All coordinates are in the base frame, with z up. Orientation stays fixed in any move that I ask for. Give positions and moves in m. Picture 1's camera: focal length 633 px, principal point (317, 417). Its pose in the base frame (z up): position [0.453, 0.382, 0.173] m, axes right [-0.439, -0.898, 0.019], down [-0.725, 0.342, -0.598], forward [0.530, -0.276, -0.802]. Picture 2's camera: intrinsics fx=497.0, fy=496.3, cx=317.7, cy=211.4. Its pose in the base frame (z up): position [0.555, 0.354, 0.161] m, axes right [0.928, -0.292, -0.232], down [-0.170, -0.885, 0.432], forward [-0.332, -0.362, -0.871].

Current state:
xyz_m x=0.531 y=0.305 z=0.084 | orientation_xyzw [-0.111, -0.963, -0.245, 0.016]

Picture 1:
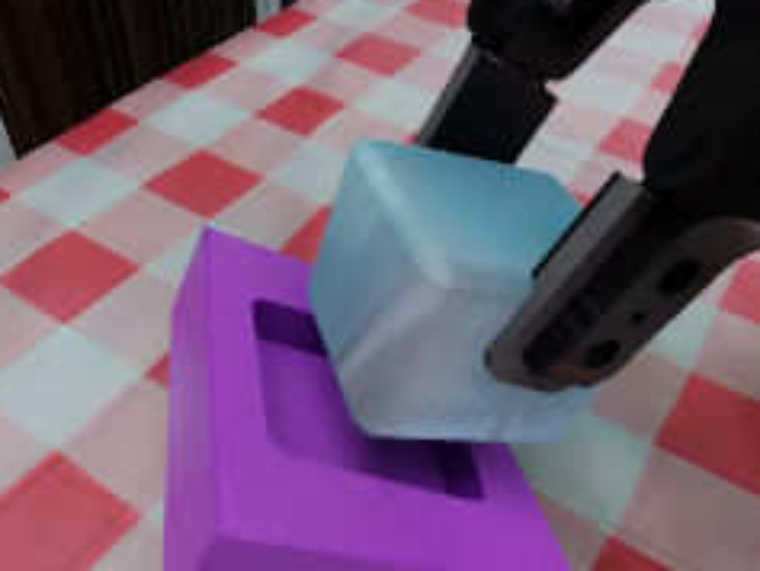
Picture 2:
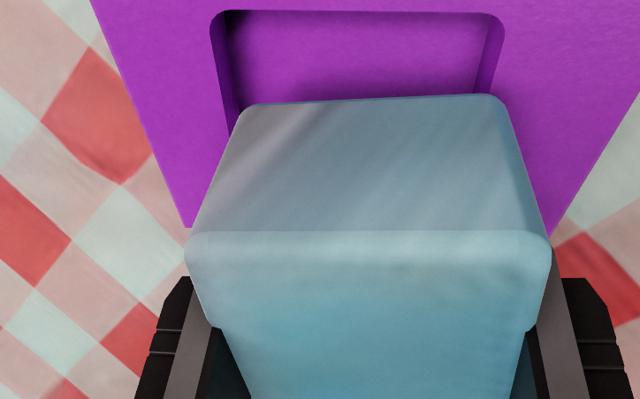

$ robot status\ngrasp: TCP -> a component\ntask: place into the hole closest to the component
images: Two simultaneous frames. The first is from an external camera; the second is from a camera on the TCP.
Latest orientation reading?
[-0.111, -0.963, -0.245, 0.016]
